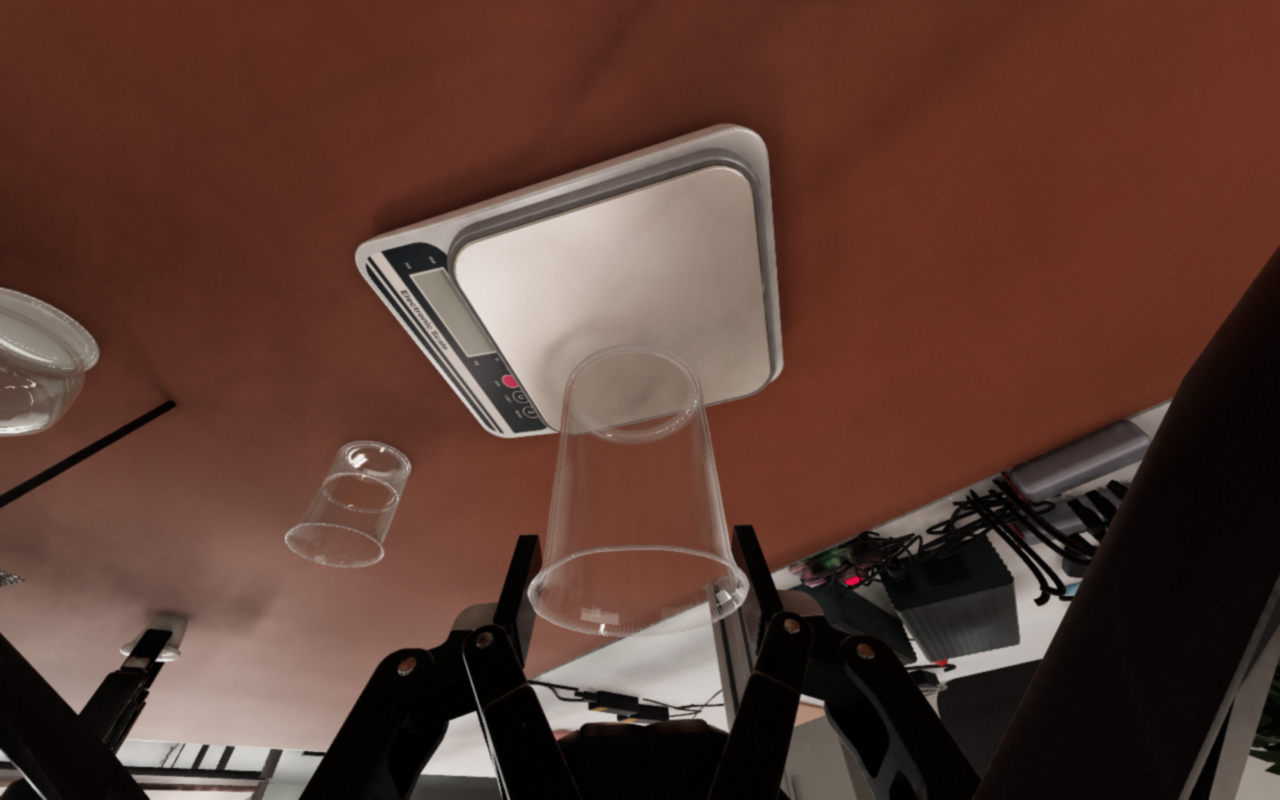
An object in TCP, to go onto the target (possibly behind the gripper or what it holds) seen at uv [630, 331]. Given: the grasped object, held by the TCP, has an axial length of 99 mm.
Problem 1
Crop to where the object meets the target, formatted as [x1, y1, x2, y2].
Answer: [270, 0, 950, 680]
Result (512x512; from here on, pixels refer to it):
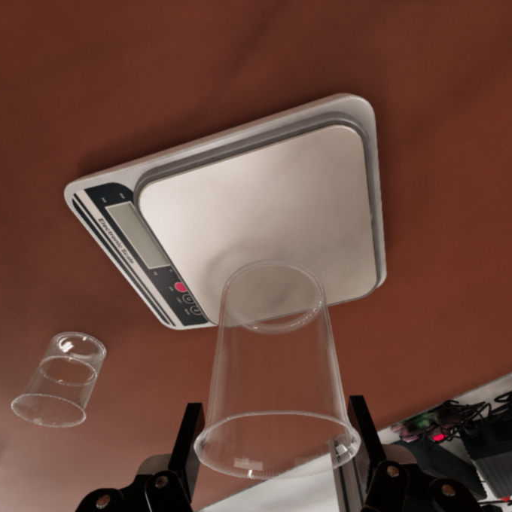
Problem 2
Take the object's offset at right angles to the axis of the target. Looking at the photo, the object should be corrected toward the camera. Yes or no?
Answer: Yes
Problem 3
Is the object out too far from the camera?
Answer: Yes
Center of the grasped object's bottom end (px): [273, 297]
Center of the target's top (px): [271, 249]
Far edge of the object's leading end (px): [275, 329]
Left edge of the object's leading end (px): [223, 299]
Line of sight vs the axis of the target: 36°
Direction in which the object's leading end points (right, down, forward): [-0.03, -0.71, 0.71]
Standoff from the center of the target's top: 30.1 mm
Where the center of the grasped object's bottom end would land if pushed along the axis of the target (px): [271, 268]
